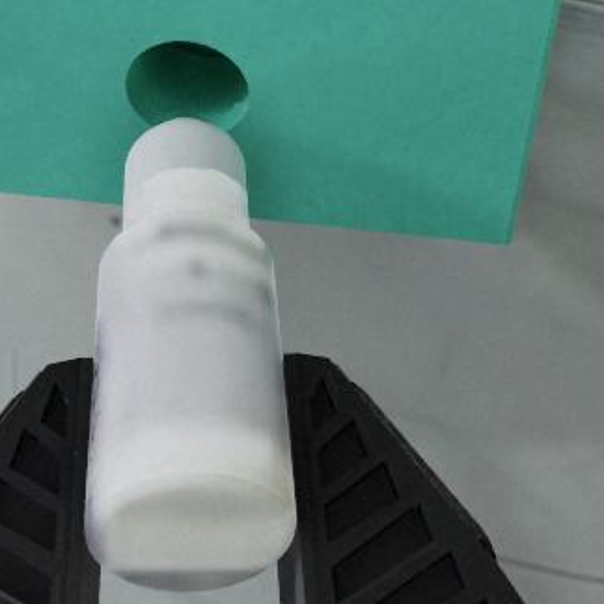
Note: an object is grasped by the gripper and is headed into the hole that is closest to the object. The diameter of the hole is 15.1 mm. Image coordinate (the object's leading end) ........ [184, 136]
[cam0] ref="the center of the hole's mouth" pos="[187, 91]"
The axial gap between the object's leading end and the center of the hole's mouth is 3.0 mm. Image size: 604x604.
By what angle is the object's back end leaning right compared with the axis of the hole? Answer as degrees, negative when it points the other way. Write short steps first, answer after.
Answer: Leading end at [184, 136]
50 mm back along its center line: [190, 520]
If it were straight, that would be at [91, 511]
The difference has a component of 98.4 px right
At about 11.37 px/mm, that's 98.4 / 11.37 = 8.7 mm
Its back end leans asin(8.7 / 50) = 10° that way, so its leading end points left
So: 10
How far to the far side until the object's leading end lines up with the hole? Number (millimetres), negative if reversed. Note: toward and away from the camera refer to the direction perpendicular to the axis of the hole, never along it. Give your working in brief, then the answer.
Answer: Leading end at [184, 136], hole at [187, 91]
Gap along the axis ≈ 3.0 mm
Pushed straight in, it lands at [188, 119]
Its miss has a component of 27.4 px to the far side
Scale that way ≈ 6.25 px/mm
Offset = 27.4 / 6.25 = 4.4 mm
So: -4.4
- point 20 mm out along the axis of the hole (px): [157, 208]
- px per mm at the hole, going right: 8.3
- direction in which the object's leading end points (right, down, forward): [-0.06, -0.58, 0.81]
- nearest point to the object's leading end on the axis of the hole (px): [183, 107]
